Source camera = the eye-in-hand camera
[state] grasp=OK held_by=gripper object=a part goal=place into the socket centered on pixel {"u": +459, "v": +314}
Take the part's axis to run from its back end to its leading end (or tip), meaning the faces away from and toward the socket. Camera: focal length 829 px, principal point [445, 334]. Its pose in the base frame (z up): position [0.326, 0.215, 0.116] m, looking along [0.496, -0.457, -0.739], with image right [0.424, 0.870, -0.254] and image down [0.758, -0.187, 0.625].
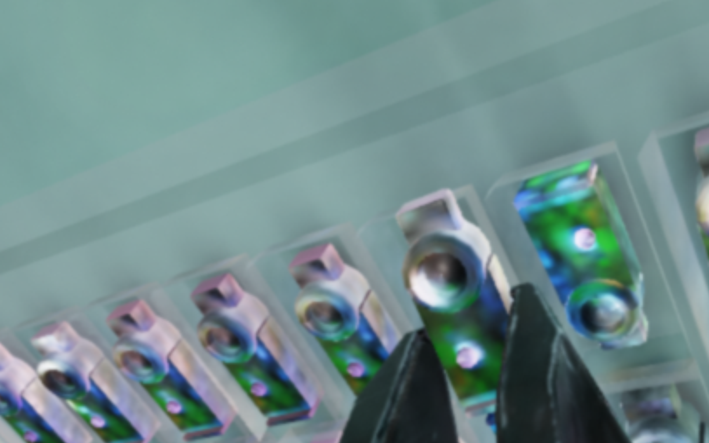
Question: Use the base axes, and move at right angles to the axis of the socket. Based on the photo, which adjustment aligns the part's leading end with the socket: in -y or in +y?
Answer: -y
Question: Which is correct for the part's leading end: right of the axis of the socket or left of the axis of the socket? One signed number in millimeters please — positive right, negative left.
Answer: 0.2
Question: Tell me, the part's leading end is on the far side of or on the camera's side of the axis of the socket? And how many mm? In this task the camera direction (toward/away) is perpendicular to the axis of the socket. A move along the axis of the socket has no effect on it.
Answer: camera's side, 12.2 mm
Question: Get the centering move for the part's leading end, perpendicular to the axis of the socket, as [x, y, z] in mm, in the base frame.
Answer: [8.9, -8.4, 0.0]
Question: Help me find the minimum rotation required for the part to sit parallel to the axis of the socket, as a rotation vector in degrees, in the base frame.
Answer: [10, 11, 0]
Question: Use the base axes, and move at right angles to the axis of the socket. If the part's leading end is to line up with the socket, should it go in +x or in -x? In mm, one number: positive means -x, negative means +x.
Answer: -8.9
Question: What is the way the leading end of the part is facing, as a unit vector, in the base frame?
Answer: [0.19, -0.18, -0.96]
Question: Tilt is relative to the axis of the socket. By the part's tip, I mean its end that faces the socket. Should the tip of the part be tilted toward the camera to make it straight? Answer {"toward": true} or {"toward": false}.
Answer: {"toward": true}
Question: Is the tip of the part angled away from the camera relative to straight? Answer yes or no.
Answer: yes
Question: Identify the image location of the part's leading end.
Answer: [468, 293]
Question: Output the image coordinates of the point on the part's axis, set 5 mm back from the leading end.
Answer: [463, 306]
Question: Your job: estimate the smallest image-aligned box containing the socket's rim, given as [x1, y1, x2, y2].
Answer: [349, 196, 560, 409]
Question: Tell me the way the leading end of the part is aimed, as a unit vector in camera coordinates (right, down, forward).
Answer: [0.17, -0.42, 0.89]
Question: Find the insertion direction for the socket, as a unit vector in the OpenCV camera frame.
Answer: [0.25, -0.62, 0.74]
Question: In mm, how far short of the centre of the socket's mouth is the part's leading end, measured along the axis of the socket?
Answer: 8.9 mm
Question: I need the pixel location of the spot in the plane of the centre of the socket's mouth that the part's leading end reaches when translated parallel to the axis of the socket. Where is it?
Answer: [481, 260]
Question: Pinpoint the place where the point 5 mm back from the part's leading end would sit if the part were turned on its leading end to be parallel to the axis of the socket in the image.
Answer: [460, 313]
